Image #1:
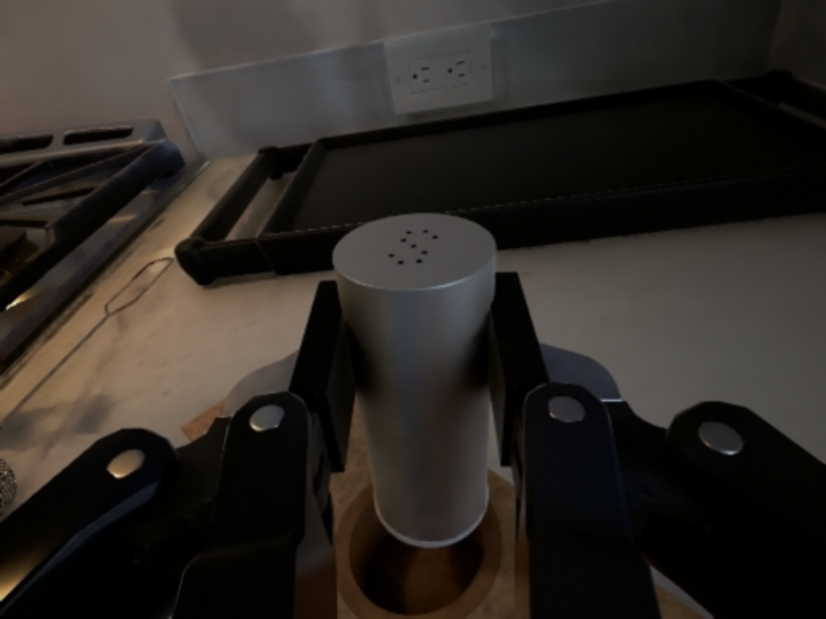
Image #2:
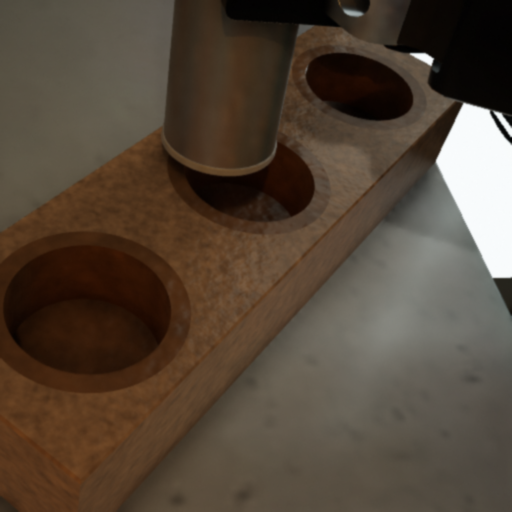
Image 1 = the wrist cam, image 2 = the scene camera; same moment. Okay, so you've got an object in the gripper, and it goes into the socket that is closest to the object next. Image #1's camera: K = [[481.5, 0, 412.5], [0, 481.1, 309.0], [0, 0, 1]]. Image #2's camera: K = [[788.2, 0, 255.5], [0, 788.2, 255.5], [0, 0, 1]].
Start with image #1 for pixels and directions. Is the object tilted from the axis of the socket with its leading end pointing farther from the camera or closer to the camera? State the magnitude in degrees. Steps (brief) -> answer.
If it were straight, the object would be seen about 33° from end-on
It's seen about 34° from end-on
Its top leans 34 - 33 = 1° farther from the camera, so its leading end points closer to the camera
Answer: Closer, 1°

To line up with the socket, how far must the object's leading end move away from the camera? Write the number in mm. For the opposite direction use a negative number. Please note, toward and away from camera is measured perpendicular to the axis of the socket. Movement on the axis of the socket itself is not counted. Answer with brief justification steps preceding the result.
Image #1: leading end at [430, 492], socket at [415, 539]
Image #2: leading end at [218, 142], socket at [250, 174]
Let g be the gap along the axis, d the offset away from image #1's camera, and s the offset to the right in image #1
s ≈ 7.5 mm
In image #1 it looks 10.3 mm out along the axis: 0.49 g + 0.87 d - 0.04 s = 10.3
In image #2 it looks 6.6 mm out along the axis: 0.76 g - 0.35 d + 0.54 s = 6.6
Solving: g = 7.1 mm, d = 8.2 mm
Answer: -8.2
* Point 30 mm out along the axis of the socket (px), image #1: [397, 477]
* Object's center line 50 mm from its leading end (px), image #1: [421, 362]
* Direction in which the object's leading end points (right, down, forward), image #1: [0.06, 0.82, 0.57]
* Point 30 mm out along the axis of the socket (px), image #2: [272, 89]
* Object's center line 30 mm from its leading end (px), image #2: [233, 46]
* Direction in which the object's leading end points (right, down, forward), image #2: [-0.15, 0.73, 0.66]
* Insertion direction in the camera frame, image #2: [-0.20, 0.67, 0.72]
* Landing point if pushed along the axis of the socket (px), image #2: [214, 160]
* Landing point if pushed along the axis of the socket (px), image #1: [433, 506]
